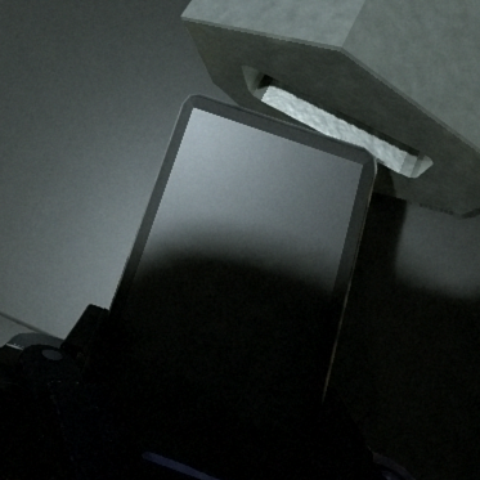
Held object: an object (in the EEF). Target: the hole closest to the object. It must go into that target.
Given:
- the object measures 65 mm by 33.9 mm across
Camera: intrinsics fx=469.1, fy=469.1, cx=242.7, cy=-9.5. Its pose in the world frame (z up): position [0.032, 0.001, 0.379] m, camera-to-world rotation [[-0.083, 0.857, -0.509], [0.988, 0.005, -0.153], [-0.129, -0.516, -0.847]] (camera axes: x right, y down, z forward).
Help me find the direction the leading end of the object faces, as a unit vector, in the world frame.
[-0.94, 0.26, 0.20]
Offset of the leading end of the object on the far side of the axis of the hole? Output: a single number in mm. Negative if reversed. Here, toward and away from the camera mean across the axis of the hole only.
0.4
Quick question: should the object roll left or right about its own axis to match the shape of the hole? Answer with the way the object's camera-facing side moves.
left
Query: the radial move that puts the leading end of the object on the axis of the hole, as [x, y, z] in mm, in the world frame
[6.1, 12.9, -1.6]
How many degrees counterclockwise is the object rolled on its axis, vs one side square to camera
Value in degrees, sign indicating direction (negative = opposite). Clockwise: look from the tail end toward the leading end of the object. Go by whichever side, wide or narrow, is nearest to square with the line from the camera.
1
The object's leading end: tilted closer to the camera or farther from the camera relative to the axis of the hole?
closer
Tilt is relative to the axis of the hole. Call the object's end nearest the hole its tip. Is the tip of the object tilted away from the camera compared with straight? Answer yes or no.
no
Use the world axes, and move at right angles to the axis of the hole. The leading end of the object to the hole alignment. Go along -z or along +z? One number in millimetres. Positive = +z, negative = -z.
-1.6
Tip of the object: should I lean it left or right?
Right.
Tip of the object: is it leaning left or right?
Left.
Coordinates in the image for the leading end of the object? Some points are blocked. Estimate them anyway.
(280, 121)
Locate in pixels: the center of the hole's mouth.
(328, 122)
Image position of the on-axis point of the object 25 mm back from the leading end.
(259, 195)
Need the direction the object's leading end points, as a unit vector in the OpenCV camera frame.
[0.31, -0.91, 0.27]
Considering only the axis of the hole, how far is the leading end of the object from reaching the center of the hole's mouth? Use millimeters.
7.8 mm
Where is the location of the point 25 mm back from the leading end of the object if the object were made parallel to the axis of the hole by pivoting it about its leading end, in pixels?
(245, 189)
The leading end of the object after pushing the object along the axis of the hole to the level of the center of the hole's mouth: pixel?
(291, 101)
